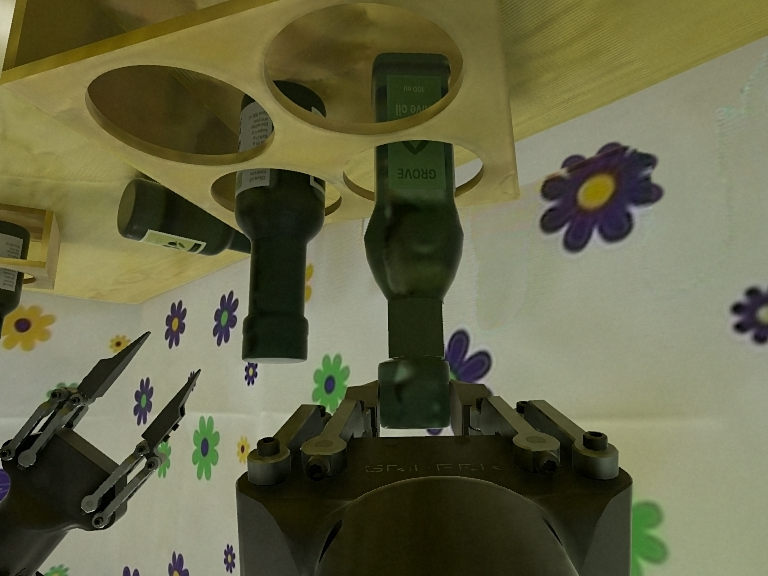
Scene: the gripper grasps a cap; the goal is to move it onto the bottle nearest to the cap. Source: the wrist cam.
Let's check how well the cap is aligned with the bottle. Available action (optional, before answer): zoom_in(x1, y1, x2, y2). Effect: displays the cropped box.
zoom_in(360, 340, 470, 450)
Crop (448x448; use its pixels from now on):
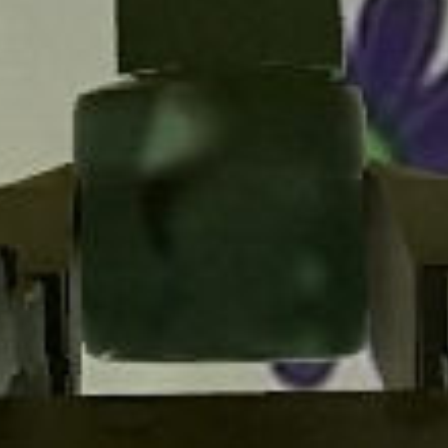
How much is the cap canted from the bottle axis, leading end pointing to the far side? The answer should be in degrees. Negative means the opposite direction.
-1
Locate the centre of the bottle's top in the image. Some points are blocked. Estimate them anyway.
(233, 76)
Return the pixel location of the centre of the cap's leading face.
(217, 85)
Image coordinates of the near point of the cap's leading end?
(216, 72)
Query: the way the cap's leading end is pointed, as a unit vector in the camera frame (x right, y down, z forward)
[-0.02, -0.97, 0.23]
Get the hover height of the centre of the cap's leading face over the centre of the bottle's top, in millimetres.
1.2 mm
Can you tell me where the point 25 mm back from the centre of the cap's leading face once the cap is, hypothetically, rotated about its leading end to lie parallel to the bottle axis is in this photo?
(224, 321)
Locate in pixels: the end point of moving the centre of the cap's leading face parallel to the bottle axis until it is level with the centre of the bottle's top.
(216, 74)
